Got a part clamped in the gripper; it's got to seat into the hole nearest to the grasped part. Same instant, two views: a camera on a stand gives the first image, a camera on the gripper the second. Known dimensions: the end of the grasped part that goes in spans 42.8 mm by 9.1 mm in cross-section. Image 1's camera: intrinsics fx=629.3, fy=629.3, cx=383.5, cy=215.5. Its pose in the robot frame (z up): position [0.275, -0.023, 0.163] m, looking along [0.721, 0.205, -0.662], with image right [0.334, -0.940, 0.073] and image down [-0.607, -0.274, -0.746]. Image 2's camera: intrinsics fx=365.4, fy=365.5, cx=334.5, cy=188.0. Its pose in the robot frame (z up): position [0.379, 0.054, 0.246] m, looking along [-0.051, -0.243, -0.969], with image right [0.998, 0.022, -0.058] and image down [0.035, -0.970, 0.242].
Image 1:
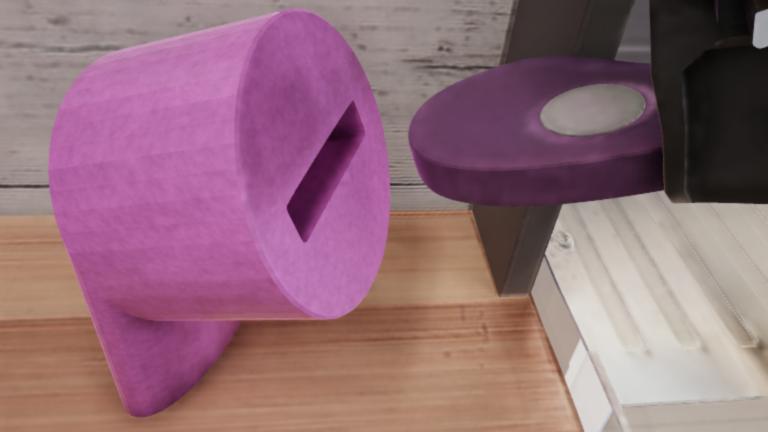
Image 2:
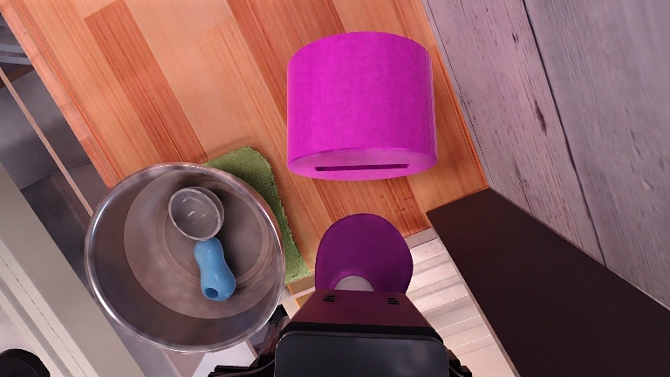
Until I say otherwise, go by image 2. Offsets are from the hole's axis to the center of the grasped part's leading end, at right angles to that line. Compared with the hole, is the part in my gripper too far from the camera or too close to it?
It's too close to the camera.

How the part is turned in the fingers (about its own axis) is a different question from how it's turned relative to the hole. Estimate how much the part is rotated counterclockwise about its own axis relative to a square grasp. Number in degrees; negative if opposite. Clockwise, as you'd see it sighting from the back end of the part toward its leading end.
0

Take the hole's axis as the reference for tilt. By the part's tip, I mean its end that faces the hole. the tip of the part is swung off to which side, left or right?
right

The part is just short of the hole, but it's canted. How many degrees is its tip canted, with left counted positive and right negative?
-2°

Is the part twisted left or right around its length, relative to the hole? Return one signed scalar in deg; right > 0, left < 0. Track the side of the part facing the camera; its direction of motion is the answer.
0

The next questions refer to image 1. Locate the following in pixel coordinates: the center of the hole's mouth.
[330, 165]

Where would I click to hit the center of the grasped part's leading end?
[415, 136]

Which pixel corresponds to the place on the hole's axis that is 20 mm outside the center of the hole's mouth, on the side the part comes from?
[412, 155]

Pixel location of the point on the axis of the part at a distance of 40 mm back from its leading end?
[616, 114]

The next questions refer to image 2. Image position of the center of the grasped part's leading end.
[363, 213]

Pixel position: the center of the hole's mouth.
[361, 167]

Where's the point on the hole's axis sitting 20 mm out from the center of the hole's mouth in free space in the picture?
[362, 209]

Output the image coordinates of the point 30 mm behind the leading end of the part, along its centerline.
[363, 281]

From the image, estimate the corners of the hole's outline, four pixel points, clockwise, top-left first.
[313, 166], [410, 163], [407, 168], [316, 171]

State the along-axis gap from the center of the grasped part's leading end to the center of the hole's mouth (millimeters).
22 mm

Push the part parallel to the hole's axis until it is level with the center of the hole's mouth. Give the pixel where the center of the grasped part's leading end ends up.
[361, 165]

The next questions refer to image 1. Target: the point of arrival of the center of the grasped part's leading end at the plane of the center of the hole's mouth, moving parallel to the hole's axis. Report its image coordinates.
[324, 148]
